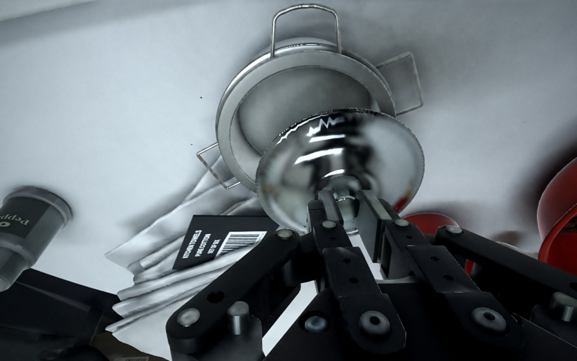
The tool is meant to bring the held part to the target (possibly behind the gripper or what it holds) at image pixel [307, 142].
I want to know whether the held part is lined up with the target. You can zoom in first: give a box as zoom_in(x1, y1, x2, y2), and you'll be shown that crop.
zoom_in(120, 11, 470, 361)
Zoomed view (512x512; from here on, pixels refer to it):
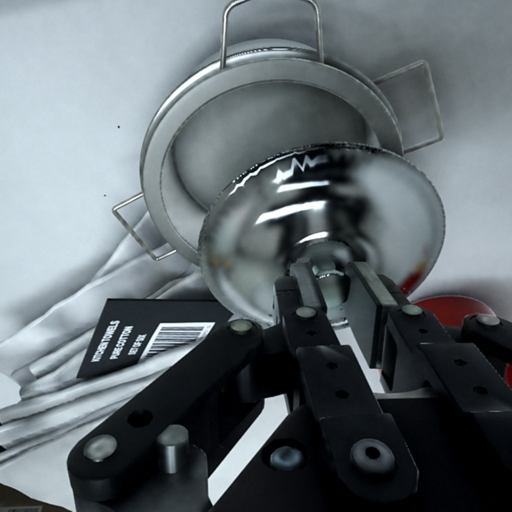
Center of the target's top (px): [273, 191]
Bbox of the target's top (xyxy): [143, 59, 404, 283]
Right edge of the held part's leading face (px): [445, 227]
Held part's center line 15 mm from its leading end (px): [326, 279]
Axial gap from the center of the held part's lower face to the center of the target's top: 10.6 mm
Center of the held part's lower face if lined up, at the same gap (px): [276, 208]
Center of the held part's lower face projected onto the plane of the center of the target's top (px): [316, 235]

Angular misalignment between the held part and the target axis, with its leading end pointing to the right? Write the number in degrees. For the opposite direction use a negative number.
0

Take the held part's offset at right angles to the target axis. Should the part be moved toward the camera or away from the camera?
toward the camera

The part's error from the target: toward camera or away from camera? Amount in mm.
Away from camera, 25.9 mm.

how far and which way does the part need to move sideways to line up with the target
12.8 mm left
